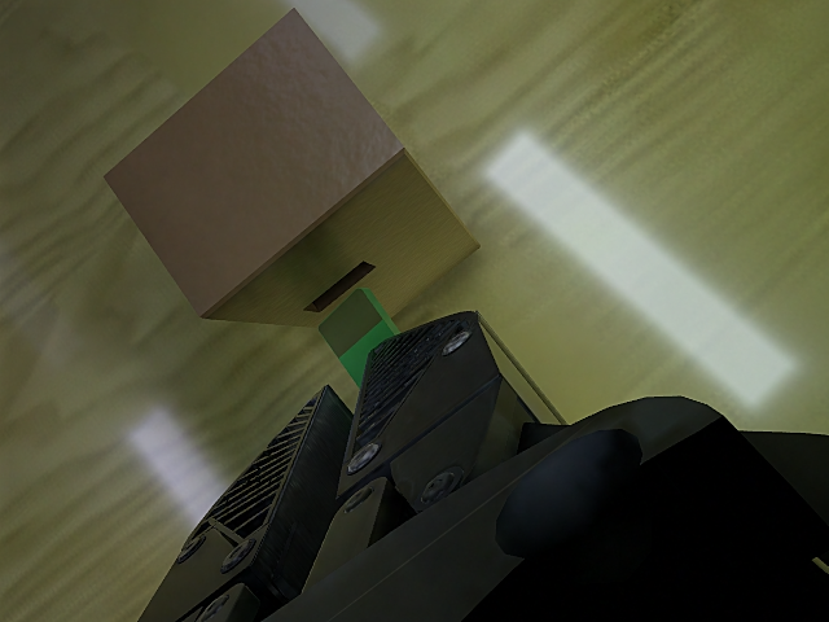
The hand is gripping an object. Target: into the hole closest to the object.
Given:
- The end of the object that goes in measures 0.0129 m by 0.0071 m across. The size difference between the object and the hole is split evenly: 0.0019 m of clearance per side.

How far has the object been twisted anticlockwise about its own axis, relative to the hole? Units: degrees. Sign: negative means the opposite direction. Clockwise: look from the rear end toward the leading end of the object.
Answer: +1
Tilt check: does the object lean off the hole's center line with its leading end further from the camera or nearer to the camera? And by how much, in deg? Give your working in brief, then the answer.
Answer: If it were straight, the object would be seen about 76° from end-on
It's seen about 83° from end-on
Its rear end leans 83 - 76 = 7° further from the camera, so its leading end points nearer to the camera
Final answer: 7° nearer
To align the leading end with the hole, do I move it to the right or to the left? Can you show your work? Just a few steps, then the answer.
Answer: Leading end at (341, 302), hole at (340, 287)
Gap along the axis ≈ 2.8 mm
Pushed straight in, it lands at (333, 292)
Its miss has a component of 7.8 px to the left
Scale that way ≈ 4.63 px/mm
Offset = 7.8 / 4.63 = 1.7 mm
Final answer: right
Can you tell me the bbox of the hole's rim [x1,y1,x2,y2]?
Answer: [302, 260, 376, 312]
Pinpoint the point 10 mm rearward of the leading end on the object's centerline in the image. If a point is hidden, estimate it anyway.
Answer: (368, 340)
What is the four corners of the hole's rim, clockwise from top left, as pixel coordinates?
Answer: (302, 310), (363, 260), (376, 266), (319, 312)
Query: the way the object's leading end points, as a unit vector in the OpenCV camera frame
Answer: [-0.58, -0.81, 0.06]
